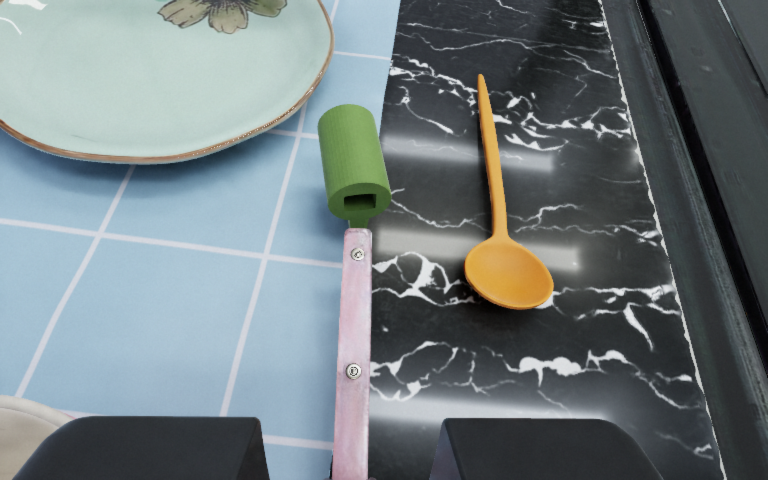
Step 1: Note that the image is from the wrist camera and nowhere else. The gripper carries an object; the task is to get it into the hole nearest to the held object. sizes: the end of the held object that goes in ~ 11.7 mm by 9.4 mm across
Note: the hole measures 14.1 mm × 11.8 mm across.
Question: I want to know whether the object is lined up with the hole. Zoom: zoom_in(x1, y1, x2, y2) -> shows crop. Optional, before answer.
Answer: zoom_in(280, 150, 450, 320)
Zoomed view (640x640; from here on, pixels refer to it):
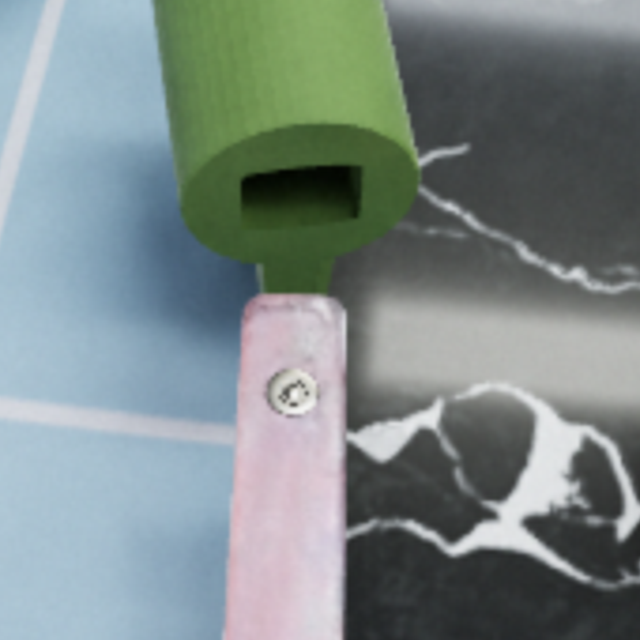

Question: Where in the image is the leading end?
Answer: (295, 309)

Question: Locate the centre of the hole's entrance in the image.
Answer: (301, 198)

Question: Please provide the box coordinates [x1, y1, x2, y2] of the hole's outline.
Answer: [240, 161, 364, 233]

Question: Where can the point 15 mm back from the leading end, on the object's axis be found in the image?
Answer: (291, 433)

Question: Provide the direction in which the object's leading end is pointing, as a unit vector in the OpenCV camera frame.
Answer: [0.00, -0.88, 0.47]

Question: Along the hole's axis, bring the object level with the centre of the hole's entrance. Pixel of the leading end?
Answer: (276, 199)

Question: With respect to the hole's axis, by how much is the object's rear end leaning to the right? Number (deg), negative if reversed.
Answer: -10

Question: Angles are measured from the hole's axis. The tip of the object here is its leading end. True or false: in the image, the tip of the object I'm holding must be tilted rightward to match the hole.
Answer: False

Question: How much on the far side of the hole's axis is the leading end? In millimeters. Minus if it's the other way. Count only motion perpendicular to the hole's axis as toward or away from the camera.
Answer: -1

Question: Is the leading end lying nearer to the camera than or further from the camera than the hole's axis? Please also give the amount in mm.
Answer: 1 mm nearer

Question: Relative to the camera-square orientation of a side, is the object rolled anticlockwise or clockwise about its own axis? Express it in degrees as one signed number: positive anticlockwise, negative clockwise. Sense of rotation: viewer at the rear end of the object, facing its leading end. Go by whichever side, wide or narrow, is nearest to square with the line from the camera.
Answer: 0

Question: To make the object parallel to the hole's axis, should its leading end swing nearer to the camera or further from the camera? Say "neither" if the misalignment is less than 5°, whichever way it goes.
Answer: neither
